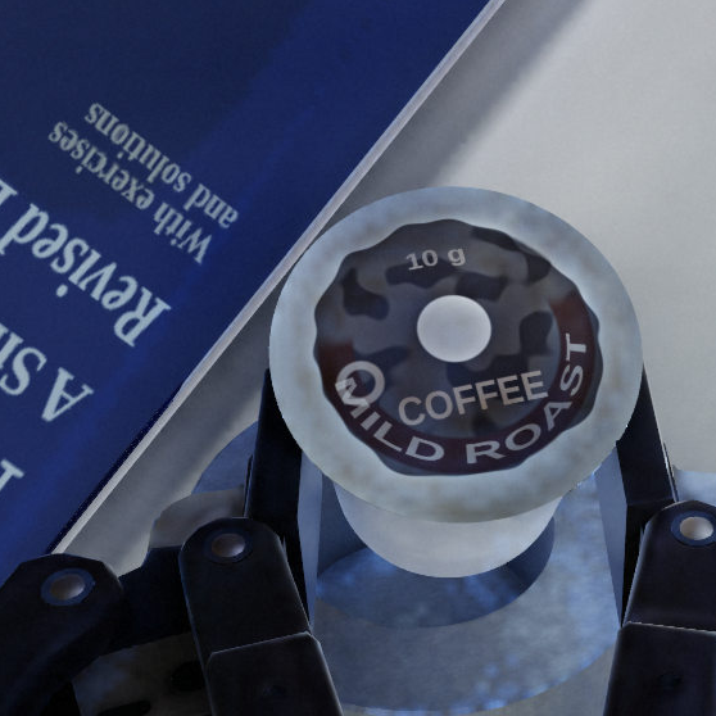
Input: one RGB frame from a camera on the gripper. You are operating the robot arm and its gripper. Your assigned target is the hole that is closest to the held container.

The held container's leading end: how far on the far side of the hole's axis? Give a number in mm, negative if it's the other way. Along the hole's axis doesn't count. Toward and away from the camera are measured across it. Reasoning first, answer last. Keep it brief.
Leading end at [448, 470], hole at [418, 523]
Gap along the axis ≈ 14.1 mm
Pushed straight in, it lands at [447, 530]
Its miss has a component of 7.5 px to the near side
Scale that way ≈ 4.17 px/mm
Offset = 7.5 / 4.17 = 1.8 mm
Answer: -1.8
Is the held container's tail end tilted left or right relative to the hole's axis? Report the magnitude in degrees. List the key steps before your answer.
Leading end at [448, 470]
30 mm back along its center line: [453, 393]
If it were straight, that would be at [450, 323]
The difference has a component of 2.8 px right
At about 6.78 px/mm, that's 2.8 / 6.78 = 0.4 mm
Its tail end leans asin(0.4 / 30) = 1° that way, so its leading end points left
Answer: 1 degree right
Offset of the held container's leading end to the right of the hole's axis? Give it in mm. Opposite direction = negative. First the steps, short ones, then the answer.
Leading end at [448, 470], hole at [418, 523]
Gap along the axis ≈ 14.1 mm
Pushed straight in, it lands at [447, 530]
Its miss has a component of 28.4 px right
Scale that way ≈ 5.87 px/mm
Offset = 28.4 / 5.87 = 4.8 mm
Answer: 4.8
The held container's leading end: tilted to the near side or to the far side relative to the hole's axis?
Far side
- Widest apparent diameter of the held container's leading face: 228 px
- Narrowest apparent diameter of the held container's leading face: 211 px
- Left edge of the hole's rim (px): [280, 522]
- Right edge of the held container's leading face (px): [562, 471]
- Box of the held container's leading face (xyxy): [334, 367, 561, 579]
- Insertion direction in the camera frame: [-0.02, 0.76, 0.65]
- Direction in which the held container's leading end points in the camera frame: [-0.04, 0.41, 0.91]
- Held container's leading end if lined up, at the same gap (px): [418, 462]
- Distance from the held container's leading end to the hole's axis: 5.2 mm
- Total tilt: 25 degrees
